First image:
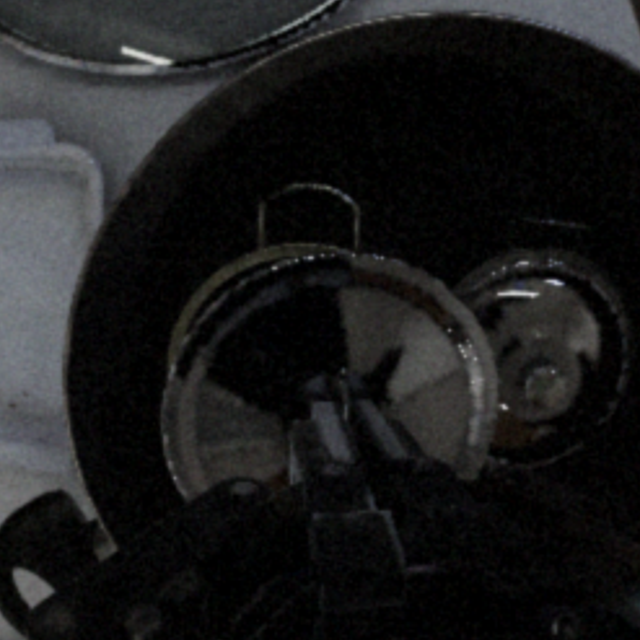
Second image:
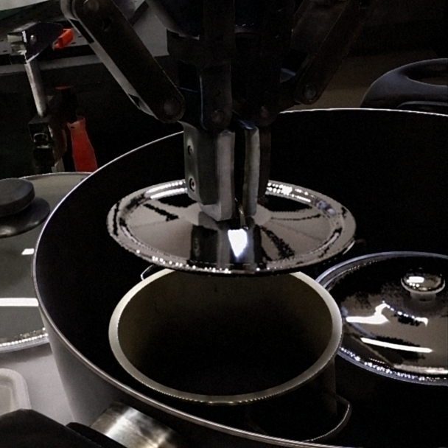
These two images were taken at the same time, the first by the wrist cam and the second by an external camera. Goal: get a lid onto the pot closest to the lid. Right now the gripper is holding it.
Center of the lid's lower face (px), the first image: [336, 423]
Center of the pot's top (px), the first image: [302, 380]
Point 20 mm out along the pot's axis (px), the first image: [300, 406]
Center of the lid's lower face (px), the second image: [226, 222]
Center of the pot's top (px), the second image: [220, 318]
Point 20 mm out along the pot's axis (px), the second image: [215, 279]
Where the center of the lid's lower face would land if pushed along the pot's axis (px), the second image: [235, 303]
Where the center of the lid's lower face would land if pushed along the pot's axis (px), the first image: [333, 366]
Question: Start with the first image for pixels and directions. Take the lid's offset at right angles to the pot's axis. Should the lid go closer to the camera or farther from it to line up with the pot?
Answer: Farther
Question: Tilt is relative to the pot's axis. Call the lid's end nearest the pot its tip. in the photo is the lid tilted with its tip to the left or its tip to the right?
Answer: left
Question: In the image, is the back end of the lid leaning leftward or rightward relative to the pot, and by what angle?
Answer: Rightward, 9°
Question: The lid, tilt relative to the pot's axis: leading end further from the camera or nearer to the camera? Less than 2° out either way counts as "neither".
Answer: Further
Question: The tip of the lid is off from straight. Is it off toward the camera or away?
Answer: away
